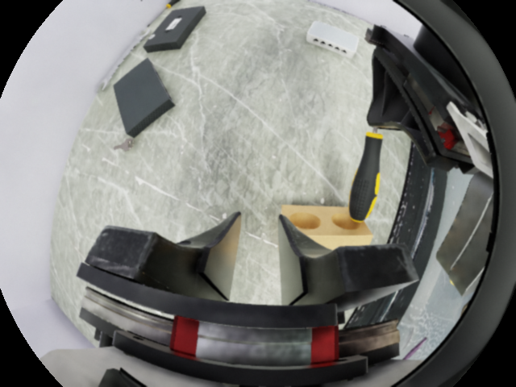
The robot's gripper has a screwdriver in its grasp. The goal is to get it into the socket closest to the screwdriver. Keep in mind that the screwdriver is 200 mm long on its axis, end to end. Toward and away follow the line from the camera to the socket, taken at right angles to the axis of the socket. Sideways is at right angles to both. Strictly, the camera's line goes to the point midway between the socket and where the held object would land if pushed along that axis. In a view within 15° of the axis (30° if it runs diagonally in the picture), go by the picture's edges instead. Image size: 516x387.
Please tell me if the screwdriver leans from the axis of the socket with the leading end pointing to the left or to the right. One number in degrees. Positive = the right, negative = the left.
1
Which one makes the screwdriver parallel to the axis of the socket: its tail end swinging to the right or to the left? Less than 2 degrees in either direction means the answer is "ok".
ok
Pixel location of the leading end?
(357, 218)
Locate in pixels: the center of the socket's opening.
(346, 221)
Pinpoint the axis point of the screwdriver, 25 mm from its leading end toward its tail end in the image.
(362, 200)
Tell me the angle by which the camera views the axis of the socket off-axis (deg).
59
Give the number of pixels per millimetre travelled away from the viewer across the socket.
0.4
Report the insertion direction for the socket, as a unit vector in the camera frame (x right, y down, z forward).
[-0.01, 0.90, 0.44]
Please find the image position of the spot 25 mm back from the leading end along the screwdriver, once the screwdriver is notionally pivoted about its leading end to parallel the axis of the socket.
(362, 200)
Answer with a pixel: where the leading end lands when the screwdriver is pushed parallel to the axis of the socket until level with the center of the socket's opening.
(356, 221)
